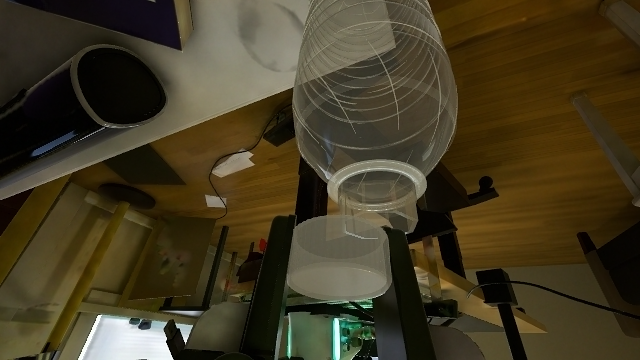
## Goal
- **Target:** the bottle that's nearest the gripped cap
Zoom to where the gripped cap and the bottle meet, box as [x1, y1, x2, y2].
[210, 70, 500, 360]
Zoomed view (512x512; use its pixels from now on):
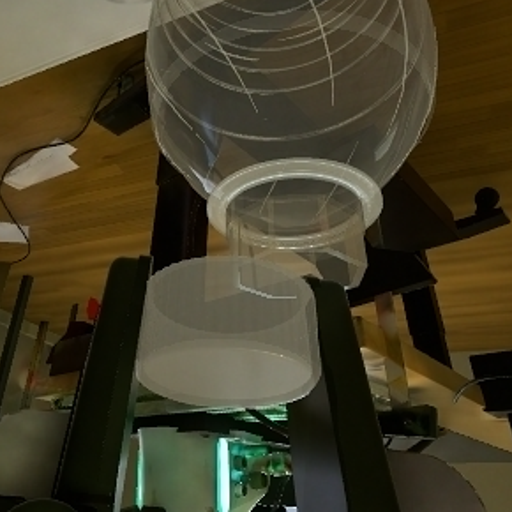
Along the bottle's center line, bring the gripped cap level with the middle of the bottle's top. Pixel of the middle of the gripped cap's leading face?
(227, 275)
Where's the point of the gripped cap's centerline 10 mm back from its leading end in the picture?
(226, 359)
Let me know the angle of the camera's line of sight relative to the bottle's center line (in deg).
68°
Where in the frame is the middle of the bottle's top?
(296, 276)
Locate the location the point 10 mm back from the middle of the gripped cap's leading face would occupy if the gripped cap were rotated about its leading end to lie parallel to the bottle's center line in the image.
(226, 362)
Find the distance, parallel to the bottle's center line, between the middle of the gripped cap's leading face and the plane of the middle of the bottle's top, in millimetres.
5 mm
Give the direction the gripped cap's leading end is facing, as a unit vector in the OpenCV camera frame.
[0.05, -0.76, 0.65]
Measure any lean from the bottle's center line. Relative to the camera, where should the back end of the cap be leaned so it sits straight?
Away from the camera
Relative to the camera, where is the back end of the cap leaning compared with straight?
Toward the camera
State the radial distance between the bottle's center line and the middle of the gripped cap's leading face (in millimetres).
12 mm
